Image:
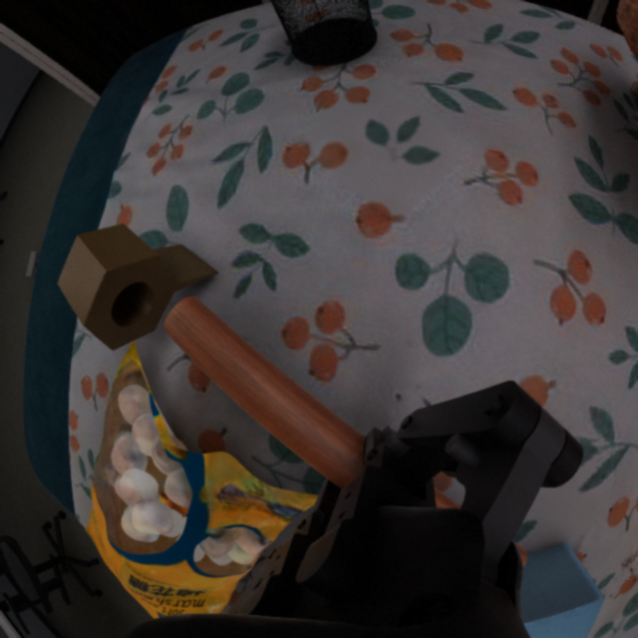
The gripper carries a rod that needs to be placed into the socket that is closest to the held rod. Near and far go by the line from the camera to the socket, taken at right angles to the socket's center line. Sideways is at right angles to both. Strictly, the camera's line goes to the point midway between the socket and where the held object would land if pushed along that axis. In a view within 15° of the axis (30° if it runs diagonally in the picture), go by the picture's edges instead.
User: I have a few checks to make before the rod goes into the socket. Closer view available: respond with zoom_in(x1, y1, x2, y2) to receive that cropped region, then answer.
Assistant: zoom_in(90, 190, 340, 440)
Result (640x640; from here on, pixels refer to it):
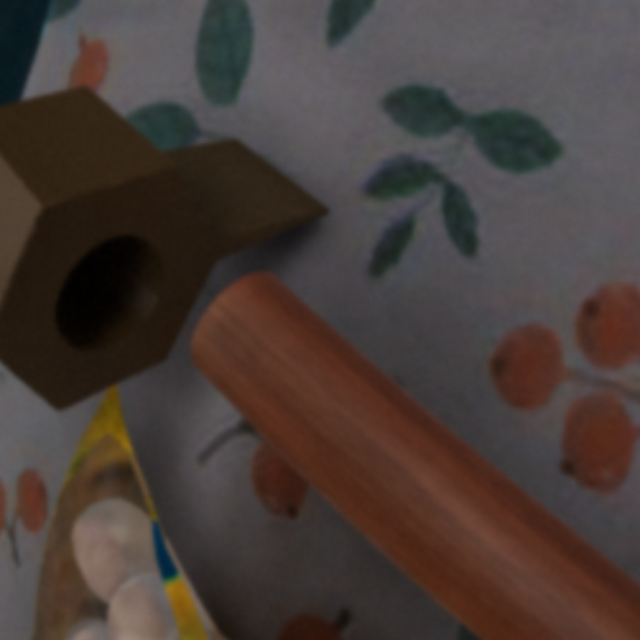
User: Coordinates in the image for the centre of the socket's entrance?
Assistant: [111, 294]
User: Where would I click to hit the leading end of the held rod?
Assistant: [236, 320]
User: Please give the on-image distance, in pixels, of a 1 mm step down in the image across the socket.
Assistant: 4.2
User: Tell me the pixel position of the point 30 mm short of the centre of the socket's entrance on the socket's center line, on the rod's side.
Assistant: [179, 368]
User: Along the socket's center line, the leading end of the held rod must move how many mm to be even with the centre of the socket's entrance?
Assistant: 34.6 mm
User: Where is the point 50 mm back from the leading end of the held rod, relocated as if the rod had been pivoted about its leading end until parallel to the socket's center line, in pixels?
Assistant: [401, 466]
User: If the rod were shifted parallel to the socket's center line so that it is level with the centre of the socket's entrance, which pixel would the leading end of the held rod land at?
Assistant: [151, 239]
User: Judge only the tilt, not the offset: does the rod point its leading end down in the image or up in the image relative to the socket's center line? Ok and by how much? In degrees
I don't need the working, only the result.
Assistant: up, 1°
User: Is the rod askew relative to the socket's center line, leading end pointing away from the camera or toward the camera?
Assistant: toward
